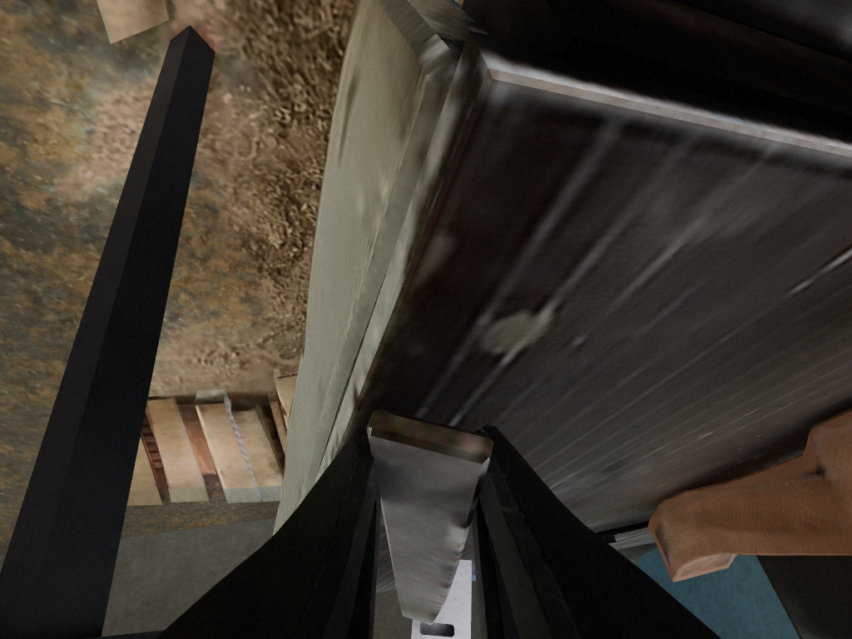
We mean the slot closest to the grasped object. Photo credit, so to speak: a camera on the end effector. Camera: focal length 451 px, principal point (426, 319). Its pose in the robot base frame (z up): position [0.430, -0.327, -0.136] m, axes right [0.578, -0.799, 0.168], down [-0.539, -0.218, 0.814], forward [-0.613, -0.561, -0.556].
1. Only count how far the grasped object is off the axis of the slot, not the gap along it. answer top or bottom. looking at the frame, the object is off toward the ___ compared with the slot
top
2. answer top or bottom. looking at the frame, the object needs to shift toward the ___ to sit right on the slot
bottom
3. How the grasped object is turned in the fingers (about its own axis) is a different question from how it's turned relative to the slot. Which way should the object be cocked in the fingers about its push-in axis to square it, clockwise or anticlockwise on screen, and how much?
anticlockwise, 16°
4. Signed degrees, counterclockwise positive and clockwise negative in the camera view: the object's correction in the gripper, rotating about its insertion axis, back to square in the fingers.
16°
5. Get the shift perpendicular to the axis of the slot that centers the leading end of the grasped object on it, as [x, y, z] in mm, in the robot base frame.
[6.6, -9.1, 9.1]
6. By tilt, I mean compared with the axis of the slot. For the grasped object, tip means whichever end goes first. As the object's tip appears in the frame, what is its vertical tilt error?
Tip tilted down
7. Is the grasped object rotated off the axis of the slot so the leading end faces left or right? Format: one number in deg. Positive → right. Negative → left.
-1
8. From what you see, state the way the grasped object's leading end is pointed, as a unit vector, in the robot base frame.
[-0.83, -0.56, 0.07]
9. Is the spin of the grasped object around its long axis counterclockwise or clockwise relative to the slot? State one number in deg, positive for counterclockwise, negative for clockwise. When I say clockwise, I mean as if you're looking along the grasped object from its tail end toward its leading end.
-11
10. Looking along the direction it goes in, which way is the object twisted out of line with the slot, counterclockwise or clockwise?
It's twisted 11° clockwise out of line.
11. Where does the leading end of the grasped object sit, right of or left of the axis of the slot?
left
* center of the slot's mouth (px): (437, 629)
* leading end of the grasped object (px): (417, 616)
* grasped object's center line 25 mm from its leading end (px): (417, 611)
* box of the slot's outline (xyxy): [419, 621, 454, 637]
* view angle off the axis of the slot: 1°
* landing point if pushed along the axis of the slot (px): (417, 616)
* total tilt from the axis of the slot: 4°
